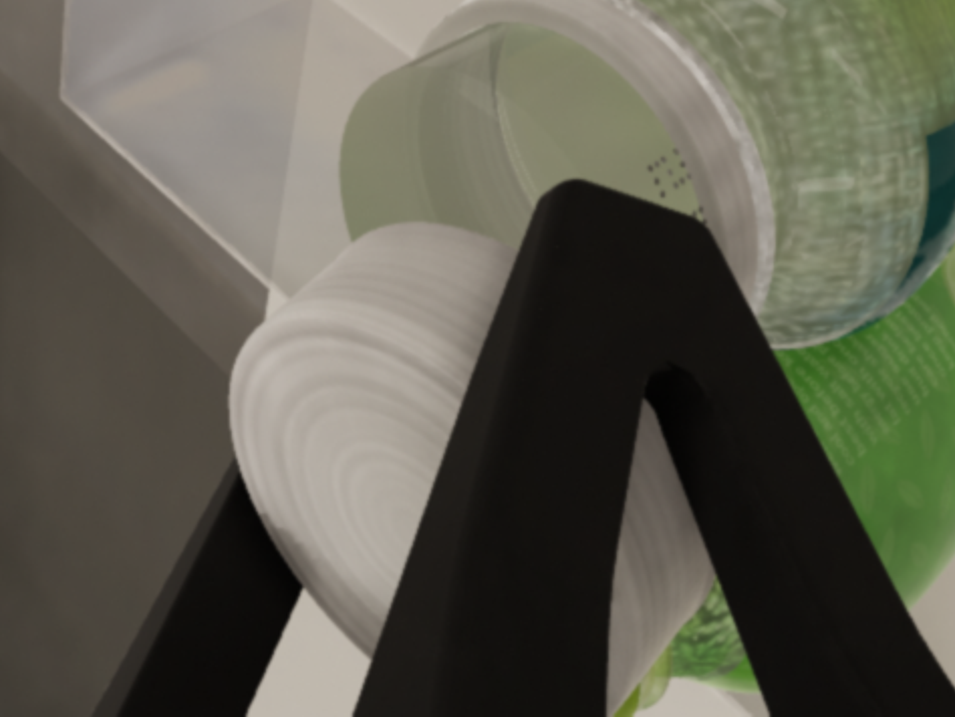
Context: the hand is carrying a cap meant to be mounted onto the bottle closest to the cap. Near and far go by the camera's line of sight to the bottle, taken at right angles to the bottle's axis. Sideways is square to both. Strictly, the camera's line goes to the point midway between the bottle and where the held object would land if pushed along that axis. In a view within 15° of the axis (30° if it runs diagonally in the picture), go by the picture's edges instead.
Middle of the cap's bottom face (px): [504, 433]
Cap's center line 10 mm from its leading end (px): [431, 510]
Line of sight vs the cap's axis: 55 deg
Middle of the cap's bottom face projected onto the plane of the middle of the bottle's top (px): [566, 386]
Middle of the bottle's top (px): [471, 248]
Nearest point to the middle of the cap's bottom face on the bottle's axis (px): [407, 288]
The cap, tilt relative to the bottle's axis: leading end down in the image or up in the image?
Up
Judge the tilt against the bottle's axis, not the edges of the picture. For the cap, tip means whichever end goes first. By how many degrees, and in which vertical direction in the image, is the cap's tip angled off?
7° up
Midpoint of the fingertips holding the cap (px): [479, 288]
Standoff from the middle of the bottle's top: 8 mm
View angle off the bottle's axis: 53 deg
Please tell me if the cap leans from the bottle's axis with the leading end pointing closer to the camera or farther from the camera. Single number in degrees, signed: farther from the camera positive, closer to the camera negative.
+1
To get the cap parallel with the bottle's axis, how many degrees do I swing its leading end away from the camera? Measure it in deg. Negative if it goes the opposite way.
-1
